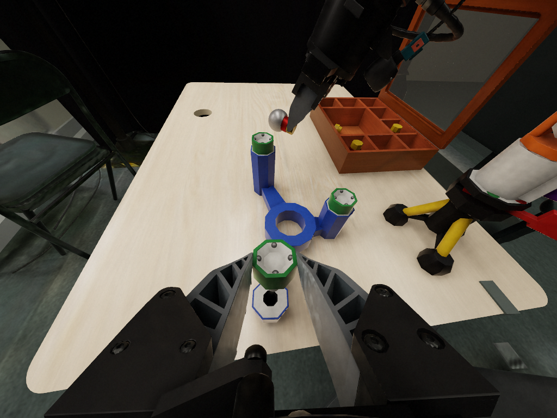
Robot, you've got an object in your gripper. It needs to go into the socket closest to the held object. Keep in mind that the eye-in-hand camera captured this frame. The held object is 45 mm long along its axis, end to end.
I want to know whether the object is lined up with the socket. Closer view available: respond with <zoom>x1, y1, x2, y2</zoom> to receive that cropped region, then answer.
<zoom>220, 240, 320, 340</zoom>
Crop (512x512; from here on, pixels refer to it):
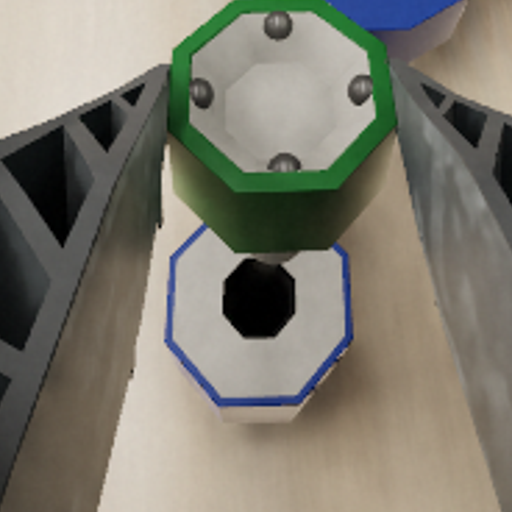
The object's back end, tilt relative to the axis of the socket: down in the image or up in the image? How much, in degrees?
Up, 12 degrees
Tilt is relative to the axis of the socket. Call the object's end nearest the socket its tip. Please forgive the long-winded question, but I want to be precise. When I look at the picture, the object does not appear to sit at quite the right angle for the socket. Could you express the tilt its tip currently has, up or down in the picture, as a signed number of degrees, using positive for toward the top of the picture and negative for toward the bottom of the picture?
-12°
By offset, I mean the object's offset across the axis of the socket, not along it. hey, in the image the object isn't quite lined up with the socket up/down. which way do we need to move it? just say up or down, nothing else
down
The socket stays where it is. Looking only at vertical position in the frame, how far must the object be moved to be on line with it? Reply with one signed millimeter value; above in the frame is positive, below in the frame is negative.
-3.7 mm
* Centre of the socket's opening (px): (259, 297)
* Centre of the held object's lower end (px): (273, 236)
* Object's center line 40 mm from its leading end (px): (280, 104)
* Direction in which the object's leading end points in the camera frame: [-0.04, 0.75, 0.66]
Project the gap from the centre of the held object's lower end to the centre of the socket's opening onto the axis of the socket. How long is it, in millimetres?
Unclear from nearly end-on: probably 23 to 43 mm. A side view would help.
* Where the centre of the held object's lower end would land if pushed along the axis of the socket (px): (269, 276)
